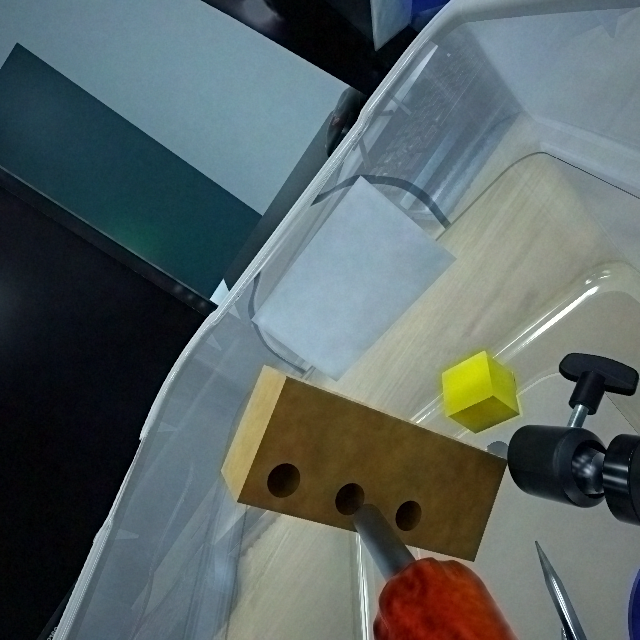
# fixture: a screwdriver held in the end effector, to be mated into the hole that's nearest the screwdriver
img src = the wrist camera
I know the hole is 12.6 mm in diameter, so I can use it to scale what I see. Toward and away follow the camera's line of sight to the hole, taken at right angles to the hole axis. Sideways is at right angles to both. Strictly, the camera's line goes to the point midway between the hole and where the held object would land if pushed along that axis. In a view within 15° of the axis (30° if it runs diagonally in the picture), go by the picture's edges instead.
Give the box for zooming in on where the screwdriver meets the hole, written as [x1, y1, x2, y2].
[280, 460, 450, 630]
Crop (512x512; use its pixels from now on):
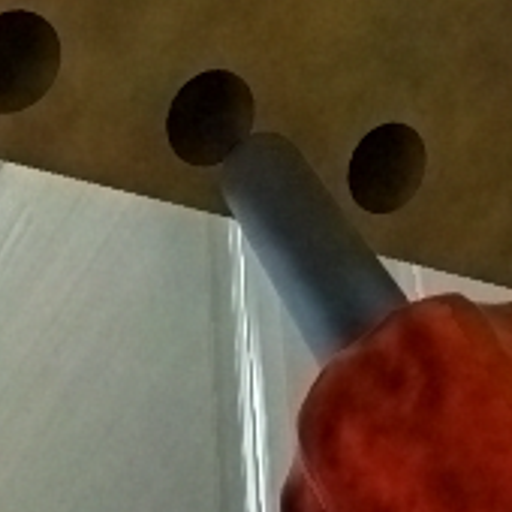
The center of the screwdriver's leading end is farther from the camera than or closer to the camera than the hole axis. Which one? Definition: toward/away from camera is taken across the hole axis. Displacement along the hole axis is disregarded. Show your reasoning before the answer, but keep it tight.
Leading end at (260, 172), hole at (211, 118)
Gap along the axis ≈ 17.0 mm
Pushed straight in, it lands at (198, 113)
Its miss has a component of 13.2 px closer to the camera
Scale that way ≈ 6.68 px/mm
Offset = 13.2 / 6.68 = 2.0 mm
=> closer
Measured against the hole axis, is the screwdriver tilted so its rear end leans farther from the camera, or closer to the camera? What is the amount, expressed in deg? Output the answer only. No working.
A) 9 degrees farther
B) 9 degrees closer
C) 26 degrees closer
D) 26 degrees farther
B
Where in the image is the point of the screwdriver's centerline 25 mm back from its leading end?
(333, 285)
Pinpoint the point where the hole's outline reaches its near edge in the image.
(180, 88)
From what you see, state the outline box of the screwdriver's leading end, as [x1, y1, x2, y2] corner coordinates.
[217, 129, 302, 216]
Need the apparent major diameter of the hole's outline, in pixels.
102
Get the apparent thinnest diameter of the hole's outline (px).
83
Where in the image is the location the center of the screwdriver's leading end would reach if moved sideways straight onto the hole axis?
(274, 178)
